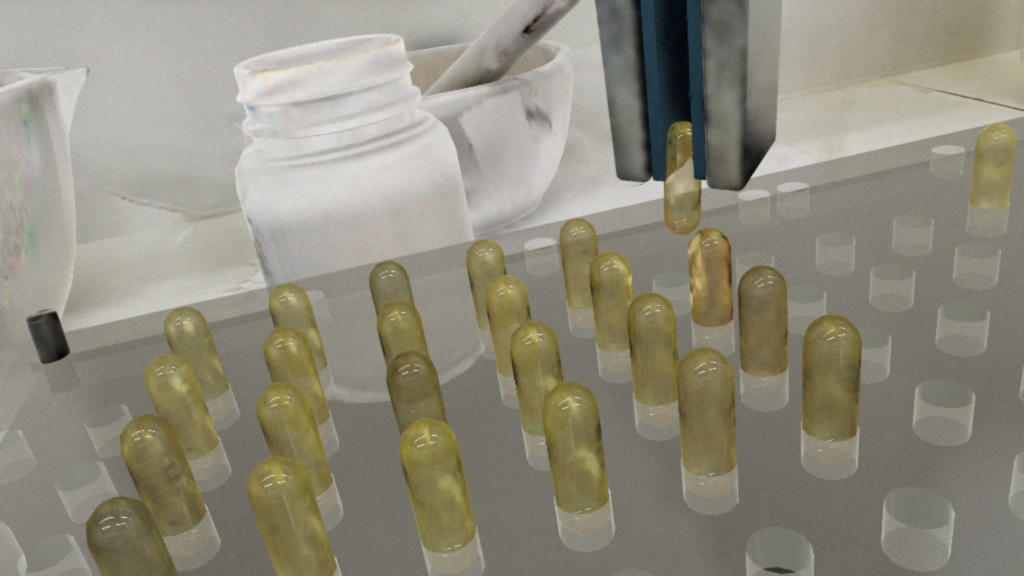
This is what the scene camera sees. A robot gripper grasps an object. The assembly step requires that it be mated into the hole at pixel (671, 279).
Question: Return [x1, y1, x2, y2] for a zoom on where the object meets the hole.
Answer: [550, 90, 800, 340]
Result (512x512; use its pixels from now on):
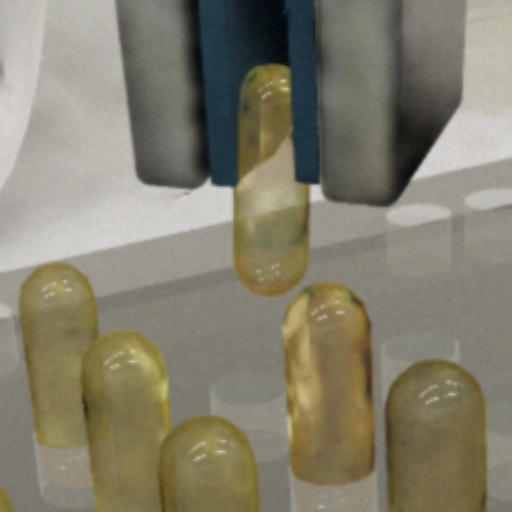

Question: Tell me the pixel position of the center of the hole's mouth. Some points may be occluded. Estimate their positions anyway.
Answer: [248, 388]

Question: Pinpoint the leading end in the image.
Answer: [270, 294]

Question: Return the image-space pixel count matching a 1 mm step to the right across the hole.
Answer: 12.3

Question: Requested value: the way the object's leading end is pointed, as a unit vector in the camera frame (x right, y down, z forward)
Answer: [0.09, 0.90, 0.44]

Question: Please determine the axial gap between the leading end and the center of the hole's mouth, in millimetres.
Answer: 6.2 mm

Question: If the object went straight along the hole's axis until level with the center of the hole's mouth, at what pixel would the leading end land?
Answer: [274, 361]

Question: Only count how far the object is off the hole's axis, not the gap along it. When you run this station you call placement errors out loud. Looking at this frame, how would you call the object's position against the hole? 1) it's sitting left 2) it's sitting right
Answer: 2

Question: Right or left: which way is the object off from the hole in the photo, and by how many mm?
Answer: Right, 2.2 mm

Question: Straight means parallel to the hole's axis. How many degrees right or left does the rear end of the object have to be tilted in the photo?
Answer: 4° left.

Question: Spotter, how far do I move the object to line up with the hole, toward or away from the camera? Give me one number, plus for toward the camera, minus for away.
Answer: +4.9 mm

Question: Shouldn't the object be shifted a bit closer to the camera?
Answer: Yes
